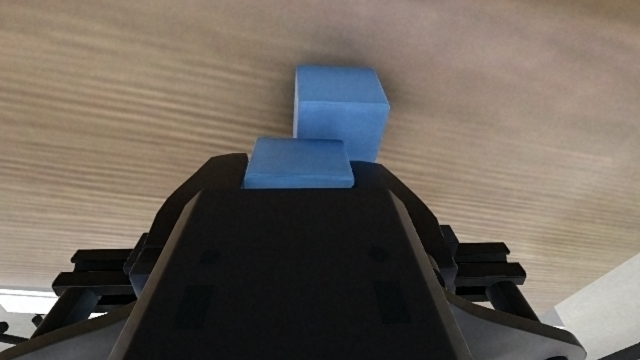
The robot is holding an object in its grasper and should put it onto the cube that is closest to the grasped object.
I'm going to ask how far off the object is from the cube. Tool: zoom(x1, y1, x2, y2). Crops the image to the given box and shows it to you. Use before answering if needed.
zoom(130, 60, 390, 320)
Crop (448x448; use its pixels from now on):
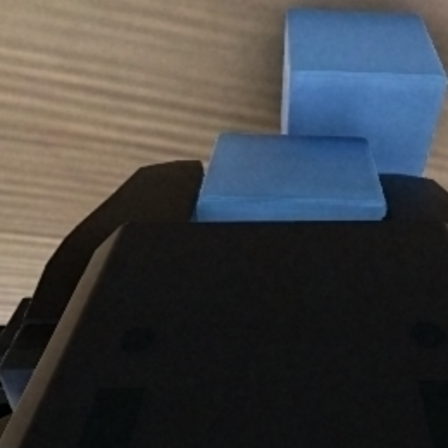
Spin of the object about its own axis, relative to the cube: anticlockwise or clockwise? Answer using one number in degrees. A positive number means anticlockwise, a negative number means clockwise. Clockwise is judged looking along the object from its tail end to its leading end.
0
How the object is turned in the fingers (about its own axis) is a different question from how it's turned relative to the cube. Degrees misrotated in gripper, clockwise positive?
+3°
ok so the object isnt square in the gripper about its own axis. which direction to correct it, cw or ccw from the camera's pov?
ccw
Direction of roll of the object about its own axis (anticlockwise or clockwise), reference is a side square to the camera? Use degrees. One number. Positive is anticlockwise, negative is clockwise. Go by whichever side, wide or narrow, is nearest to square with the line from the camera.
-3
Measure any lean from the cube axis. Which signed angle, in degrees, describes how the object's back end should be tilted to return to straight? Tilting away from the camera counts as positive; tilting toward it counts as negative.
+16°
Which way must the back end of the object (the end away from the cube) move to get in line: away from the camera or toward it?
Away from the camera
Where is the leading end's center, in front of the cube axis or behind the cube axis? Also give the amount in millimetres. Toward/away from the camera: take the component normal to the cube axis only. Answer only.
behind, 10 mm
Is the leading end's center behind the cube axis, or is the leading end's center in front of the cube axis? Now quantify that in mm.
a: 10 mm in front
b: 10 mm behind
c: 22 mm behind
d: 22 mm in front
b
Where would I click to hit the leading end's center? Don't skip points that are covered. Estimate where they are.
(291, 198)
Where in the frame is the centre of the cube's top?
(360, 139)
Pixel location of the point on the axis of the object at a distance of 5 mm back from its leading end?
(291, 210)
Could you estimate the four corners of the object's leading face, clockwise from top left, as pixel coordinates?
(216, 130), (369, 136), (355, 257), (220, 254)
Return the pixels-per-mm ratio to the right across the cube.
5.1
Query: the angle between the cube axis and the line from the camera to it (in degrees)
39 degrees
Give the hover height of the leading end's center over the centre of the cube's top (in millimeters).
4 mm
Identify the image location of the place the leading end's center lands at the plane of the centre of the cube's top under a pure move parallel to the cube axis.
(290, 183)
